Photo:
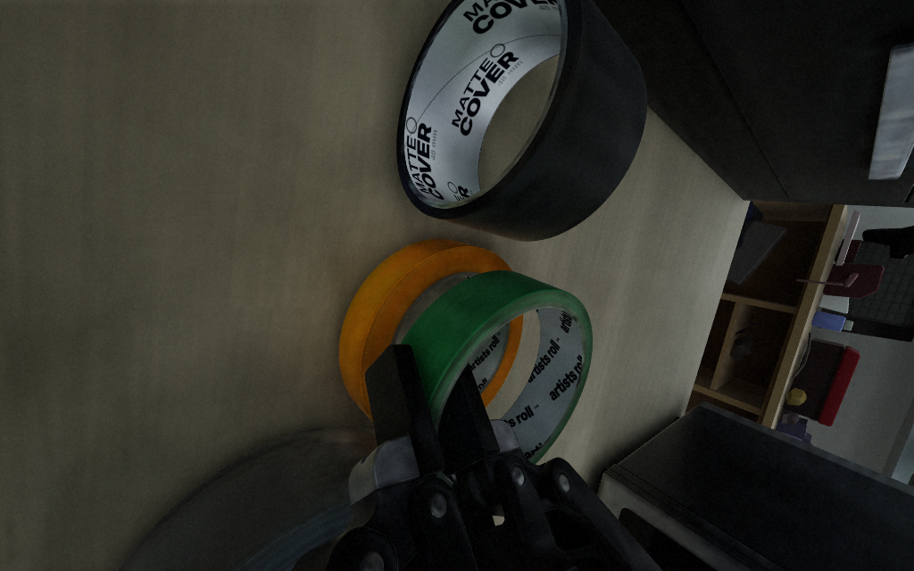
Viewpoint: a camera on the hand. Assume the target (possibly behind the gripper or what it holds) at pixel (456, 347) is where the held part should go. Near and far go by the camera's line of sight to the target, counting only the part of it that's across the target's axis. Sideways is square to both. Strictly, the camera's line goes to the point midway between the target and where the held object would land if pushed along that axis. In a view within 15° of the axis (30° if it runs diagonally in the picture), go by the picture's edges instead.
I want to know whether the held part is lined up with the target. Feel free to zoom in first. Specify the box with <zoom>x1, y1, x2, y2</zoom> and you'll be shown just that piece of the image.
<zoom>210, 191, 590, 571</zoom>
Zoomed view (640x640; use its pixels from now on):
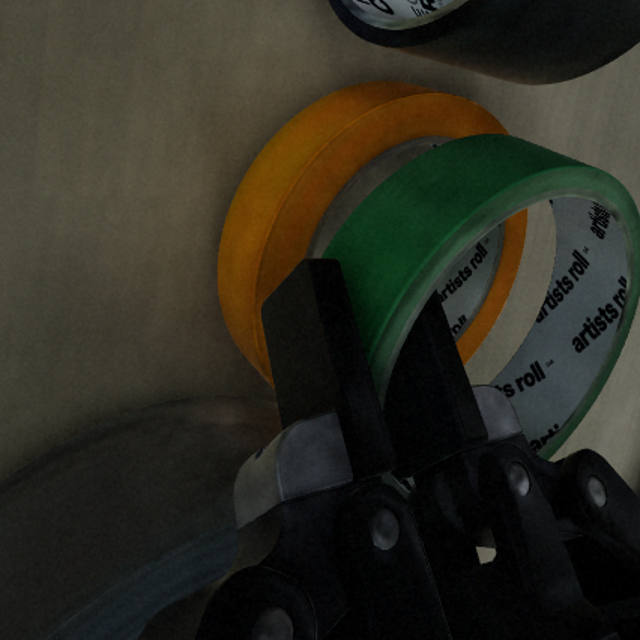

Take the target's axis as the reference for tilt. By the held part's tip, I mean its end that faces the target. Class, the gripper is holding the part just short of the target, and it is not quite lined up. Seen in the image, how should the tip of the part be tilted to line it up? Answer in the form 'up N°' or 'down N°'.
down 5.4°

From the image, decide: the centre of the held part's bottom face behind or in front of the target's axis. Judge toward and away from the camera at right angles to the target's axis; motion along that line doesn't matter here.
In front

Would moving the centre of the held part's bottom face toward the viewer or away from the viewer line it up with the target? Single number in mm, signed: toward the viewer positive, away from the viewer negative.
-12

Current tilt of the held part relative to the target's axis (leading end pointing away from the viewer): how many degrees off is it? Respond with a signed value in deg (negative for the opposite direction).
0.6

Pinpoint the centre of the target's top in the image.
(415, 264)

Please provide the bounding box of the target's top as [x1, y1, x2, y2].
[251, 92, 529, 426]

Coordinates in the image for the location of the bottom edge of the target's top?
(324, 425)

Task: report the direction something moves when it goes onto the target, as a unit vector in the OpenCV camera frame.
[-0.64, -0.23, 0.73]

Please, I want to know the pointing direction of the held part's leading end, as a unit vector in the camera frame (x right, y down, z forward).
[-0.58, -0.31, 0.75]

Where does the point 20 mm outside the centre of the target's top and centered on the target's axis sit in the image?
(460, 289)

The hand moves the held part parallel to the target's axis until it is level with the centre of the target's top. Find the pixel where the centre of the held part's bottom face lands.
(386, 260)
